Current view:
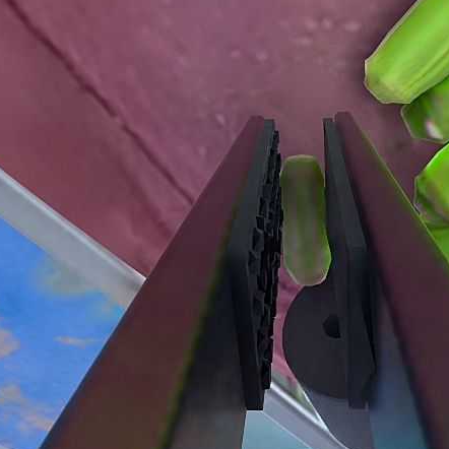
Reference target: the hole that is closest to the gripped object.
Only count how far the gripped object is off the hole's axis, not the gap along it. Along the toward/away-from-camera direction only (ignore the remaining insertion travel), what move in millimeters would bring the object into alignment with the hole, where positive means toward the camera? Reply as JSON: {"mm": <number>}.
{"mm": 6}

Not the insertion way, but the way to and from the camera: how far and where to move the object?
6 mm closer to the camera

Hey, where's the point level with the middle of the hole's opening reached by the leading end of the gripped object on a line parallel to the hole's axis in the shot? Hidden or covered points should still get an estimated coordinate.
[325, 310]

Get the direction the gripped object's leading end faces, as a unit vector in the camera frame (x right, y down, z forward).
[0.13, 0.94, 0.31]

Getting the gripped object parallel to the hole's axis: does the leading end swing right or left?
Right

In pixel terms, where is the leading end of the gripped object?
[309, 277]

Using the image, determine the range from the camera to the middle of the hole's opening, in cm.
11.0 cm

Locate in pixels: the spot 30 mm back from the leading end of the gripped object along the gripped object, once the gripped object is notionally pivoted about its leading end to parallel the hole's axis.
[264, 186]

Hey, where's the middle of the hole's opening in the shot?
[348, 321]

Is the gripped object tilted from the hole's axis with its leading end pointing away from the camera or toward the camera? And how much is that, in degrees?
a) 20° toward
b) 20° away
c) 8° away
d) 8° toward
d
